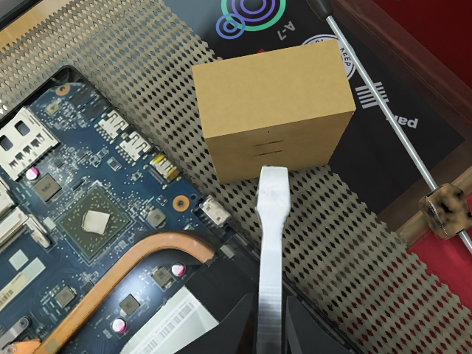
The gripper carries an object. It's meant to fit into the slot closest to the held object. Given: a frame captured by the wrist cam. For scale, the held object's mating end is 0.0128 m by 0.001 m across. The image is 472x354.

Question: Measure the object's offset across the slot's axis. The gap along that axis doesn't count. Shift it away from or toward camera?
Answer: Away

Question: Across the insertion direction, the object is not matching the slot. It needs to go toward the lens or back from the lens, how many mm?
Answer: Back from the lens, 3.6 mm.

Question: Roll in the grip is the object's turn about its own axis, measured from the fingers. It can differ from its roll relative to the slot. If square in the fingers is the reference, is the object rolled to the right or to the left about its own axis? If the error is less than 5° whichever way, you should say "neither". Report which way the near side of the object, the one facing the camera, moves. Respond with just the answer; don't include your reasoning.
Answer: Left

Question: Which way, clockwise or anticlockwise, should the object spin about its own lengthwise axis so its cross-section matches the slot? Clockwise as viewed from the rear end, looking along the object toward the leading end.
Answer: Clockwise

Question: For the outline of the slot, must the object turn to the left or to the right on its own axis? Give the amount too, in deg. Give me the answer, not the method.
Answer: 9.0° right

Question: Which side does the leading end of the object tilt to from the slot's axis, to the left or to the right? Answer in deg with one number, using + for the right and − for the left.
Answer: 13.0

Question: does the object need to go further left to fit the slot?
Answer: yes

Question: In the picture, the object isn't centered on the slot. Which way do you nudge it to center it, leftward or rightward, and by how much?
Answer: Leftward, 0.8 mm
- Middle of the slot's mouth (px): (267, 143)
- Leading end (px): (274, 164)
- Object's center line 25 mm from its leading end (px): (272, 228)
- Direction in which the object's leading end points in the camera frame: [0.05, -0.96, 0.27]
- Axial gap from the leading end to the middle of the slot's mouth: 10.6 mm
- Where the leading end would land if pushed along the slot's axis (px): (269, 140)
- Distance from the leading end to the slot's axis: 3.6 mm
